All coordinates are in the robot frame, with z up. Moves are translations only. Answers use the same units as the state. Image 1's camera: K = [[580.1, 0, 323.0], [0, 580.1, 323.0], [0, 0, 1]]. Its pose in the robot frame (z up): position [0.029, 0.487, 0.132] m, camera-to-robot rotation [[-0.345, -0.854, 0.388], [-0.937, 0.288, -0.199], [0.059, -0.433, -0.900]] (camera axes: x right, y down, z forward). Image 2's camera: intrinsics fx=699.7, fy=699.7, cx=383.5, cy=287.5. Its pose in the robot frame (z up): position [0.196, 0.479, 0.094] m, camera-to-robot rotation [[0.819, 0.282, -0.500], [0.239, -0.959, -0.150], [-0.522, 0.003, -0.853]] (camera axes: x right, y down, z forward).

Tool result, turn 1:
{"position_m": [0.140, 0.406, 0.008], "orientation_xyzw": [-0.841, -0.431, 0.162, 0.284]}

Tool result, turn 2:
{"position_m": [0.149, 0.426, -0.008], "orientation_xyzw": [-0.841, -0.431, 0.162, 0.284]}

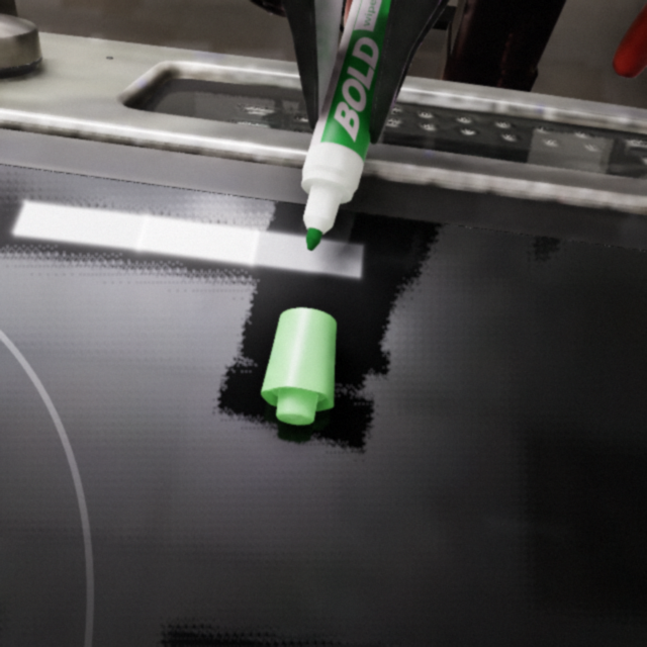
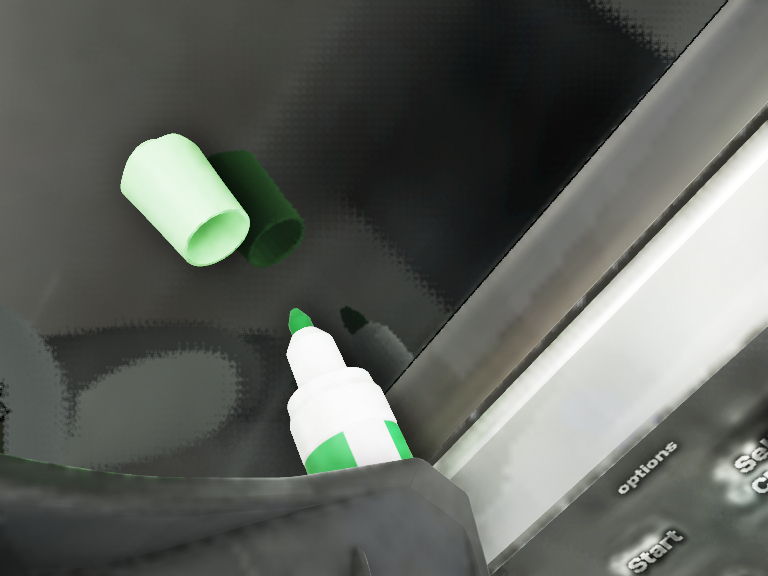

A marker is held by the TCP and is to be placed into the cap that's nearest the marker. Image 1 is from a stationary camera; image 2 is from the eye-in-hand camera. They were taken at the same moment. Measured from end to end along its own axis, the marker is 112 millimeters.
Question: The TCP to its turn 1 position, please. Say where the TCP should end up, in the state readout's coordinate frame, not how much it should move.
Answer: [0.140, 0.406, 0.008]

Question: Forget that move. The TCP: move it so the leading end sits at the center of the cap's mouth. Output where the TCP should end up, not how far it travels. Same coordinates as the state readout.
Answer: [0.127, 0.435, -0.007]
